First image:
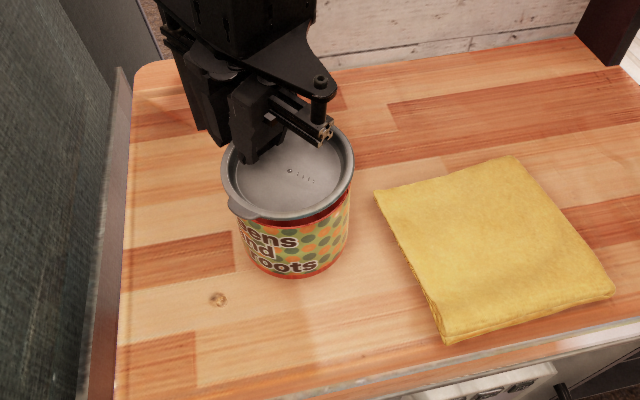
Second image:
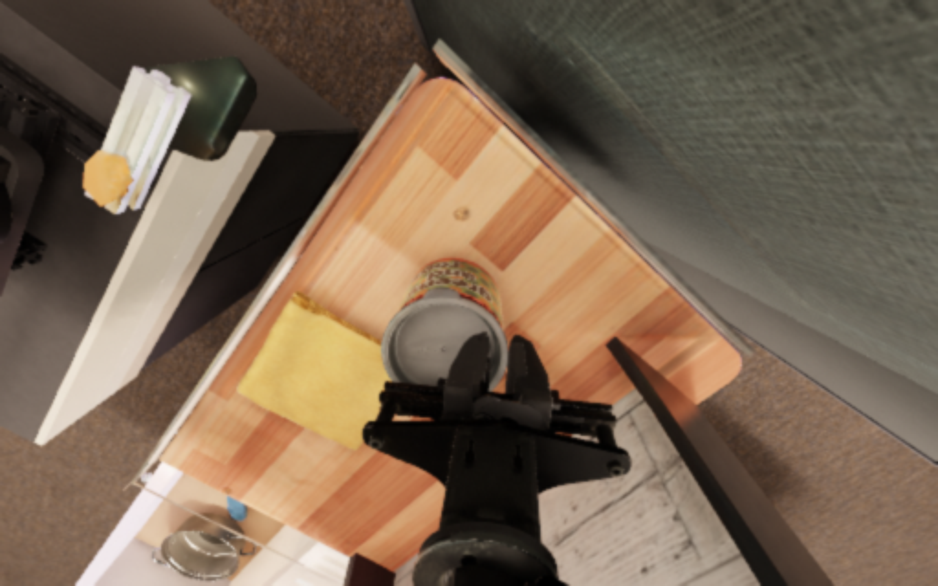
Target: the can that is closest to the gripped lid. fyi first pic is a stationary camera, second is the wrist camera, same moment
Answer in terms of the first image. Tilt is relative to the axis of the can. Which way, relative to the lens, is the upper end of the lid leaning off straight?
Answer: Toward the lens
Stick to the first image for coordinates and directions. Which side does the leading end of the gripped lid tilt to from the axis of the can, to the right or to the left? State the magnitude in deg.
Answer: 2.9 degrees right
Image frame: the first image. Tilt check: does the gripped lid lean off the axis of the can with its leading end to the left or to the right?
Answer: right
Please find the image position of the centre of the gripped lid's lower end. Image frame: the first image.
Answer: x=288, y=169
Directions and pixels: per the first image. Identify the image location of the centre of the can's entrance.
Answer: x=289, y=176
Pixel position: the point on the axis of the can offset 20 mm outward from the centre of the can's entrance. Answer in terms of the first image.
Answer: x=286, y=150
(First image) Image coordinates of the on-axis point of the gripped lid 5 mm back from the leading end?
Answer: x=287, y=163
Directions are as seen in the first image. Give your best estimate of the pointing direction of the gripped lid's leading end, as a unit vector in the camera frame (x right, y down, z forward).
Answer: [0.06, 0.56, 0.83]
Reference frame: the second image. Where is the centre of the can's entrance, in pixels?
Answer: x=446, y=343
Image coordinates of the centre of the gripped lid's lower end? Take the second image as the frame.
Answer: x=445, y=349
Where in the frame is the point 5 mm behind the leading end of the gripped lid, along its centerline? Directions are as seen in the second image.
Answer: x=444, y=354
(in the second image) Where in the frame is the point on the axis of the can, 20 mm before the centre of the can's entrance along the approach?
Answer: x=443, y=364
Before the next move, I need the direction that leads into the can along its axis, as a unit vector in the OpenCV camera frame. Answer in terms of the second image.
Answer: [0.03, -0.41, 0.91]
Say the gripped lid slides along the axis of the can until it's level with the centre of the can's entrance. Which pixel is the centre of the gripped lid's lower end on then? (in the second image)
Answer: x=446, y=343
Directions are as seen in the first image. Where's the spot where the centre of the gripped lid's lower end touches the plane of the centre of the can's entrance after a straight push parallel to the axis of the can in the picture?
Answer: x=289, y=176
